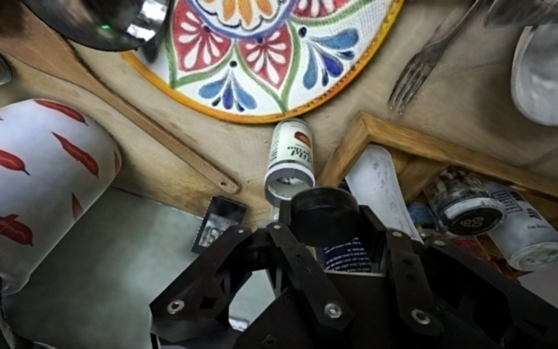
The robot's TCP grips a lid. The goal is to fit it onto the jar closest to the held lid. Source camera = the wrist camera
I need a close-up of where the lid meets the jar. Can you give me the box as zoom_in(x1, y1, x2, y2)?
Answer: zoom_in(220, 80, 430, 290)
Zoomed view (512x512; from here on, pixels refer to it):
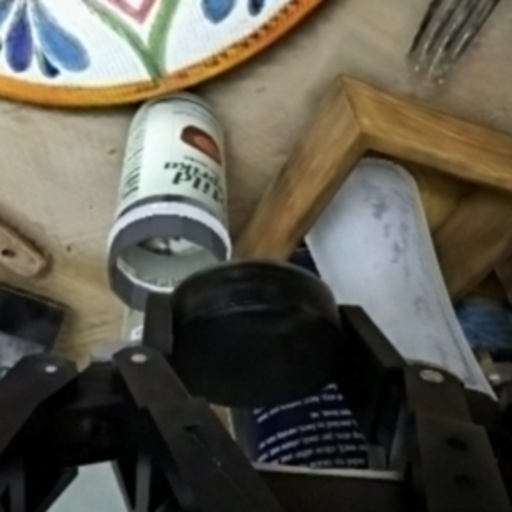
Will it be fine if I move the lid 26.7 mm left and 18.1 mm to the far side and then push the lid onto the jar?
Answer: Yes. It's already straight, so go ahead.
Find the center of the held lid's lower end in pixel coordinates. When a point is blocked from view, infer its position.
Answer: (248, 317)
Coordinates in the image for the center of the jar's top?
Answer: (167, 279)
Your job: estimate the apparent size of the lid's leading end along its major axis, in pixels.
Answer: 174 px
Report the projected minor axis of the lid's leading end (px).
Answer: 110 px
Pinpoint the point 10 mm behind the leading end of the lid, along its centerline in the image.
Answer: (251, 345)
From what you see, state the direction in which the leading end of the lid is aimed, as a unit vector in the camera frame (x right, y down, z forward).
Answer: [0.06, -0.66, 0.75]
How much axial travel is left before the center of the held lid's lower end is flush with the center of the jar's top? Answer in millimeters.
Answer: 33.4 mm
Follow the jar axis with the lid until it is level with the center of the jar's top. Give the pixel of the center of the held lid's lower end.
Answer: (241, 242)
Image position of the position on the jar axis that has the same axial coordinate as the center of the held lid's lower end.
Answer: (163, 353)
